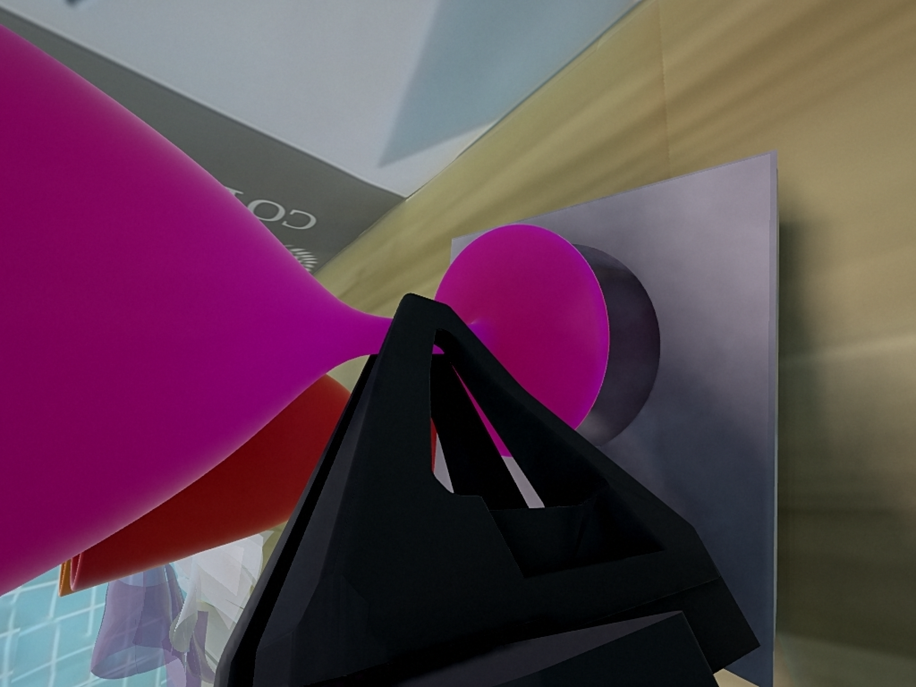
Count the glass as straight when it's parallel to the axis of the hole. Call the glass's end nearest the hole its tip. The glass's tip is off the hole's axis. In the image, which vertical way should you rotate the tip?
Down
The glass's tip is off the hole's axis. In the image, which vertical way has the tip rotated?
Up
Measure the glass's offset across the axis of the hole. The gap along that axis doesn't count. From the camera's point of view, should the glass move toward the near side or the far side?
Toward the near side.
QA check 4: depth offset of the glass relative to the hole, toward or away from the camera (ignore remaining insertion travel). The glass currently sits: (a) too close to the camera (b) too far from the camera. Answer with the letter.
b
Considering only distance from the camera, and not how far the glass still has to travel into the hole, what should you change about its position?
Move it closer to the camera
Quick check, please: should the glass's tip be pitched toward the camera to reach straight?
No
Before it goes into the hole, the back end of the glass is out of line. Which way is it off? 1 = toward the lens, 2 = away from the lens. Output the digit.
2
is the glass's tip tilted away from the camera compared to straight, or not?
no
